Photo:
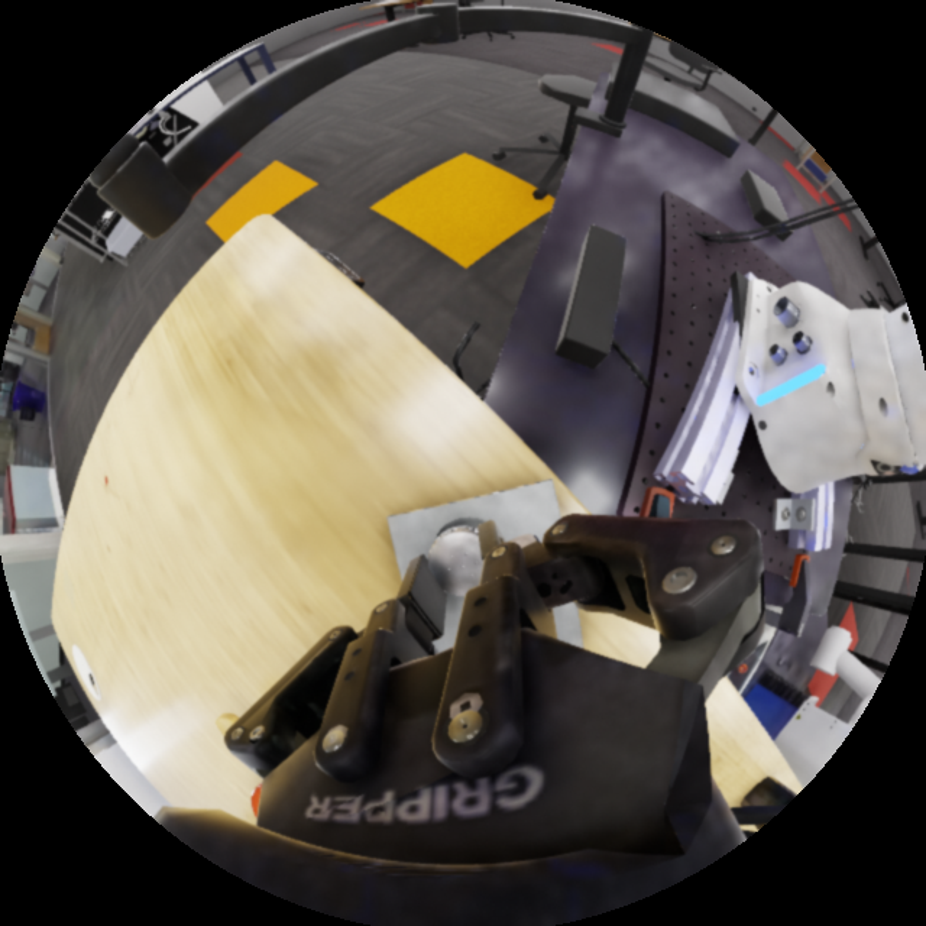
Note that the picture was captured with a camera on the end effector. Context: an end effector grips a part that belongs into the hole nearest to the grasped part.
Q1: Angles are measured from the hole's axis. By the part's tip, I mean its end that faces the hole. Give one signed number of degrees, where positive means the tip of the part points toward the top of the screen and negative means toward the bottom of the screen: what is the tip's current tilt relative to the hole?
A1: 8
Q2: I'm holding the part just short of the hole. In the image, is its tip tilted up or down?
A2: Up
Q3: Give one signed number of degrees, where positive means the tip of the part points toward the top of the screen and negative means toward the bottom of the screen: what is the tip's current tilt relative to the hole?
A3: 8
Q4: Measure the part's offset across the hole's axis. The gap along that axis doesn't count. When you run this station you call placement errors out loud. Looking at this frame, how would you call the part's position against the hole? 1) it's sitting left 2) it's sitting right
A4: 1
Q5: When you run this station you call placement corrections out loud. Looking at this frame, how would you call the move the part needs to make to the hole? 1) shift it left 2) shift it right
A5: 2
